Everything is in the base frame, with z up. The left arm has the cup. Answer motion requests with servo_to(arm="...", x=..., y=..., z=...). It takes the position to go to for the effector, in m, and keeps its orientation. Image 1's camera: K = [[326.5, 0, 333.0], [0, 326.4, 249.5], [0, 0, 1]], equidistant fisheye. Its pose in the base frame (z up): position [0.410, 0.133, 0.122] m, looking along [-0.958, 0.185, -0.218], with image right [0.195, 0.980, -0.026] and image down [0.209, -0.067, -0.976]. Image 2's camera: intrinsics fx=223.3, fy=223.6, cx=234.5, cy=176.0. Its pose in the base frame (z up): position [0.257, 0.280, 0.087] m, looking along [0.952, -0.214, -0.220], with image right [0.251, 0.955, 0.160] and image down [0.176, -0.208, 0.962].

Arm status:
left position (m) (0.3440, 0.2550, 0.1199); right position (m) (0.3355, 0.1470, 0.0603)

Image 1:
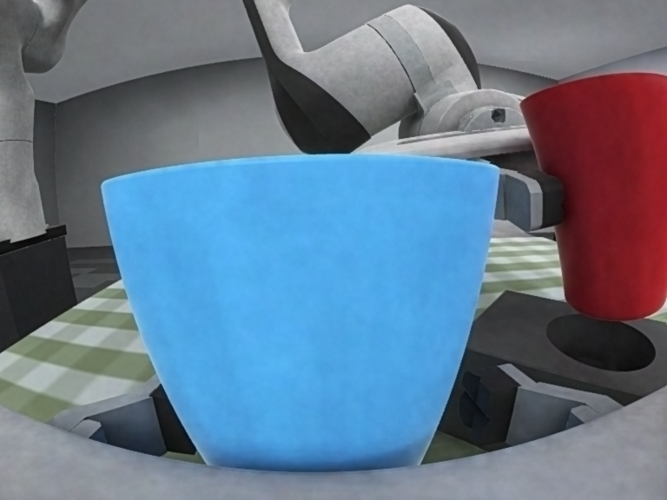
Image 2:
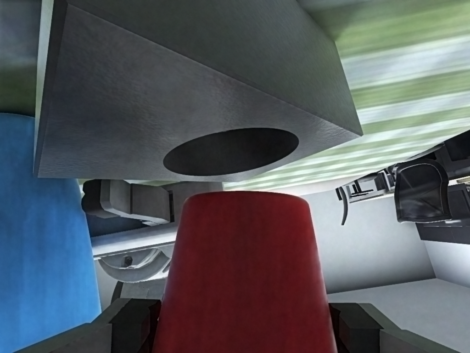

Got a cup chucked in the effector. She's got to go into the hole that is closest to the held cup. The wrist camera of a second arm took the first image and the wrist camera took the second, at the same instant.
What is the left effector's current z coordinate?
0.1199 m

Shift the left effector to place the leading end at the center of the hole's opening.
servo_to(arm="left", x=0.3434, y=0.2527, z=0.1015)
